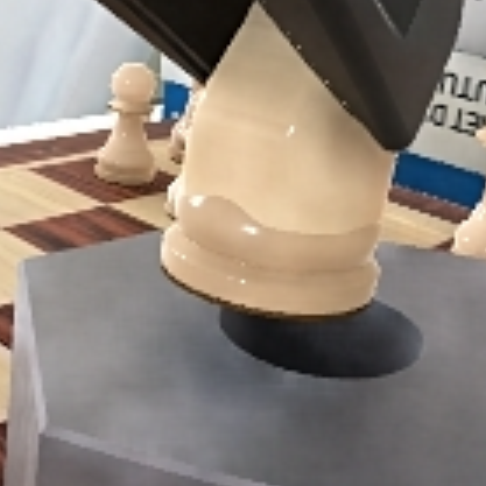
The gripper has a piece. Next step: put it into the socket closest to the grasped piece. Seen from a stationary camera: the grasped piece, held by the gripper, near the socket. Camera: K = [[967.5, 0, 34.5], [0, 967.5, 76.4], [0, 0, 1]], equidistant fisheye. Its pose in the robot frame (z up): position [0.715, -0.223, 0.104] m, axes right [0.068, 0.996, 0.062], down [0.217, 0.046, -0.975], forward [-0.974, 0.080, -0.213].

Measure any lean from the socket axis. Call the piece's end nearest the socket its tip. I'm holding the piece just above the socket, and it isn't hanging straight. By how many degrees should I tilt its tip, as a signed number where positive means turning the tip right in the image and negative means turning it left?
2°
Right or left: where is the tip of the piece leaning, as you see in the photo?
left
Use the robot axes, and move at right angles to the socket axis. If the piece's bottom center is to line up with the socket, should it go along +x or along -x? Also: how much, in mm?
-x, 2.5 mm
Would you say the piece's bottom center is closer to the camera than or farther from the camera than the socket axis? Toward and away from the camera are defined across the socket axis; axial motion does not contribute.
closer
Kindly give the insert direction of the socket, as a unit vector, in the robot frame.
[0.00, 0.00, -1.00]
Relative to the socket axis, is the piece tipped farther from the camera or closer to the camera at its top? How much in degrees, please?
farther, 5 degrees
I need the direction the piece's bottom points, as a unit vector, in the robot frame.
[0.06, -0.06, -1.00]
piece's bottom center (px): [266, 278]
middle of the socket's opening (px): [322, 327]
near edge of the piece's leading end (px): [257, 315]
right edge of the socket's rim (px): [424, 342]
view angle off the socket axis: 65 degrees
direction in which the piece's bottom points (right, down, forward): [-0.12, 0.98, 0.15]
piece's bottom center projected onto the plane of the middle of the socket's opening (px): [256, 342]
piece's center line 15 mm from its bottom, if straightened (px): [291, 100]
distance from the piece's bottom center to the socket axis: 7.3 mm
